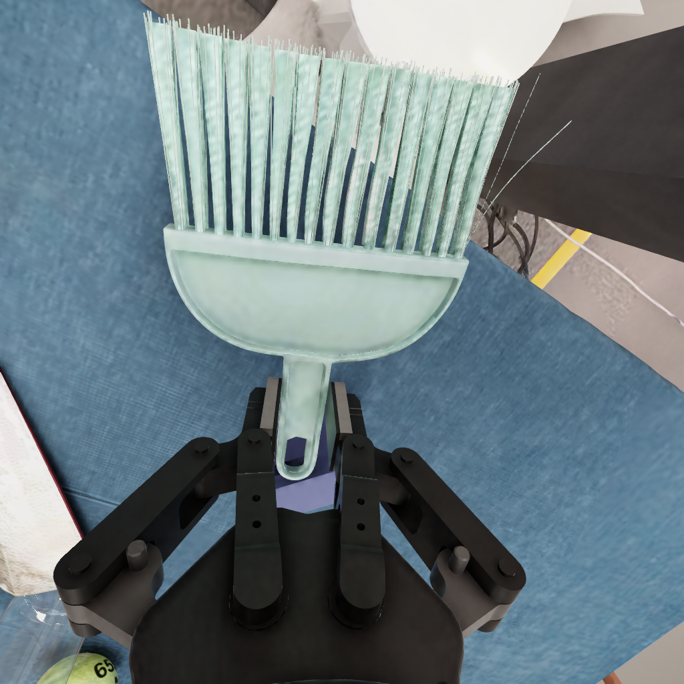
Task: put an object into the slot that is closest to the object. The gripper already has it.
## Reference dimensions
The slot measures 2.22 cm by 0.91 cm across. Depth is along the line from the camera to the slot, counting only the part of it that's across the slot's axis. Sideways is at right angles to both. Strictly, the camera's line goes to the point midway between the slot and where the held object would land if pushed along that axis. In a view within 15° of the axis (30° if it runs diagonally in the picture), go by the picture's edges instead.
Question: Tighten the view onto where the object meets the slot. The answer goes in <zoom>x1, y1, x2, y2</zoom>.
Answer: <zoom>210, 360, 380, 530</zoom>
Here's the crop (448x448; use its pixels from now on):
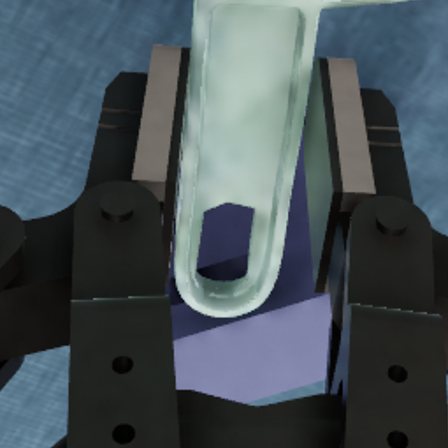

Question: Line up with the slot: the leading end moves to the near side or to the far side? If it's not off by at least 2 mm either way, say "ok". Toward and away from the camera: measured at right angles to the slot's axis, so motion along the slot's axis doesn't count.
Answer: far side

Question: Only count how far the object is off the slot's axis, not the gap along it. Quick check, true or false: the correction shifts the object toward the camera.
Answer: False

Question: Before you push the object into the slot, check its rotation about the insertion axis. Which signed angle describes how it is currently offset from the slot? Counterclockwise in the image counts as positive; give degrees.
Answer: -2°

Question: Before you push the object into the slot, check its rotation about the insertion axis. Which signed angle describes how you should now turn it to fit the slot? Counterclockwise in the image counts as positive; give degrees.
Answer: +2°

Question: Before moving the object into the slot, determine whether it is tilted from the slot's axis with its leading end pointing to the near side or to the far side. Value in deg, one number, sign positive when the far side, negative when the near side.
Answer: 10

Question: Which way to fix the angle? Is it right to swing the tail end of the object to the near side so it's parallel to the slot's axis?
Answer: no

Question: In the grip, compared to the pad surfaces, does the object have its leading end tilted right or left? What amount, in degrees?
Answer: right, 1 deg

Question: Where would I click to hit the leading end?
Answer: [221, 304]

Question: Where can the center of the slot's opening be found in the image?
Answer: [216, 277]

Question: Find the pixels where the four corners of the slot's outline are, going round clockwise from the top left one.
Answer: [169, 277], [263, 248], [265, 278], [168, 307]

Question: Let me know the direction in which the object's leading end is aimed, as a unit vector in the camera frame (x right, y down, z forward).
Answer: [-0.13, 0.87, 0.48]

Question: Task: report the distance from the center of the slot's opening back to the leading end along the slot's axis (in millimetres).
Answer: 2.0 mm

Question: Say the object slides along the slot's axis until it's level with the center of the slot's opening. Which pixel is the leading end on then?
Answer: [224, 310]
